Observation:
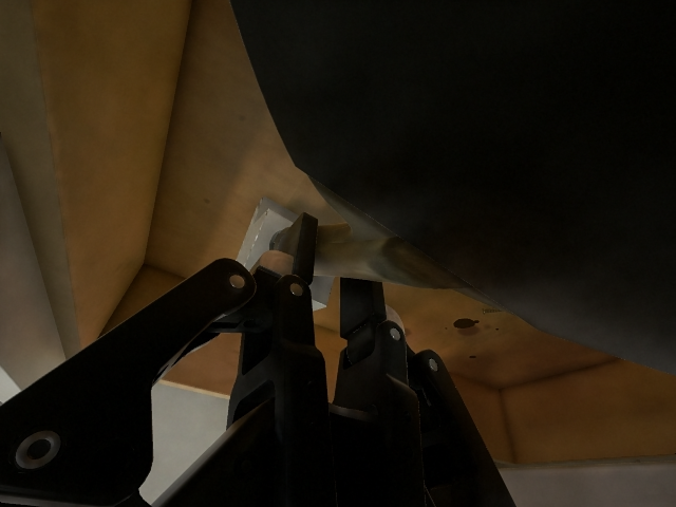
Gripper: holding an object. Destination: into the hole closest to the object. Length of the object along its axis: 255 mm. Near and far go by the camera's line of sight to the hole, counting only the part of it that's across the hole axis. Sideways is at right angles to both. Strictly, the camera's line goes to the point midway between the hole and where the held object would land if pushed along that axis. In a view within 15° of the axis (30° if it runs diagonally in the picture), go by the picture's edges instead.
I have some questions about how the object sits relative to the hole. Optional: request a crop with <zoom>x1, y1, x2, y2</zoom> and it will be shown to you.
<zoom>220, 50, 520, 350</zoom>
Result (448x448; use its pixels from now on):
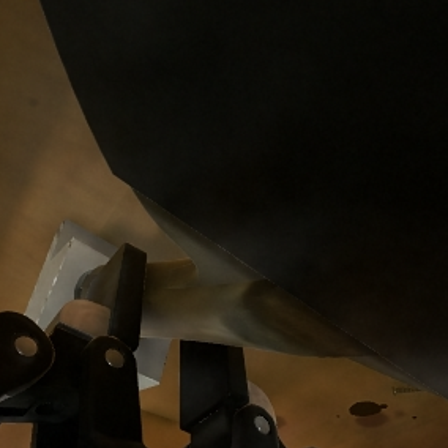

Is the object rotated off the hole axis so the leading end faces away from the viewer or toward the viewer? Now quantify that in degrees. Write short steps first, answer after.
Leading end at (121, 301)
50 mm back along its center line: (192, 301)
If it were straight, that would be at (203, 248)
The difference has a component of 31.5 px toward the viewer
At about 2.67 px/mm, that's 31.5 / 2.67 = 11.8 mm
Its tail end leans asin(11.8 / 50) = 14° that way, so its leading end points away from the viewer
=> Away, 14°

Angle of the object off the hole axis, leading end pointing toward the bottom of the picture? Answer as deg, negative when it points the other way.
-12
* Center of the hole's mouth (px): (116, 304)
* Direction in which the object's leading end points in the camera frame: [-0.49, -0.01, 0.87]
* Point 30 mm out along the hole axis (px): (158, 277)
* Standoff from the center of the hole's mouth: 4.5 mm
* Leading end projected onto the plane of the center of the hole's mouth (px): (116, 304)
